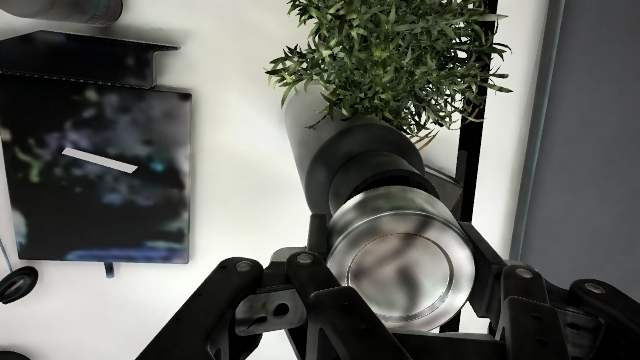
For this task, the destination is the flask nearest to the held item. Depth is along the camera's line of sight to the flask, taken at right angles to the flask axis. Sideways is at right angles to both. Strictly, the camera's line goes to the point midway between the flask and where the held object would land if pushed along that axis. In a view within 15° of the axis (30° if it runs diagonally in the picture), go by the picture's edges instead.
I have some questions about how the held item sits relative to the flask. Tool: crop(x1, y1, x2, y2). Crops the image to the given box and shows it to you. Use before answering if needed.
crop(240, 120, 480, 360)
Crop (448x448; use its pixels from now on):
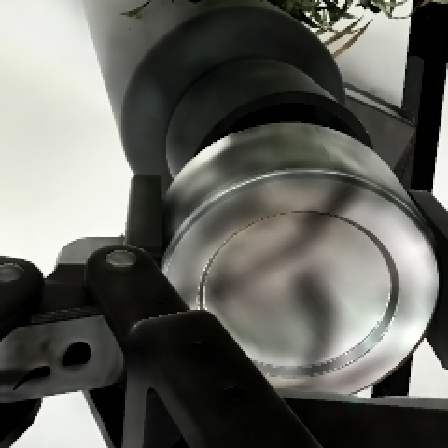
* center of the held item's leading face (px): x=280, y=237
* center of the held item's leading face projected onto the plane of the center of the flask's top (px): x=258, y=202
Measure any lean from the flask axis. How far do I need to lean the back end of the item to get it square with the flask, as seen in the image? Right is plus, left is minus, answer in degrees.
9°
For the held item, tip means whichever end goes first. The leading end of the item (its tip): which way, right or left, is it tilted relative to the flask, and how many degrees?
Right, 9°
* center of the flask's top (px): x=283, y=185
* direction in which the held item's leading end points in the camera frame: [0.02, -0.37, 0.93]
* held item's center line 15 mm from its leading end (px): x=291, y=276
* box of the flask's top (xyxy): [185, 91, 378, 270]
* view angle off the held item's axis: 33°
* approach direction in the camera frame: [-0.15, -0.34, 0.93]
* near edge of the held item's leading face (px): x=214, y=141
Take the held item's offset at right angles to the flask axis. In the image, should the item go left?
No
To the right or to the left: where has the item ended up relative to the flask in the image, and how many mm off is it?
To the left, 7.5 mm
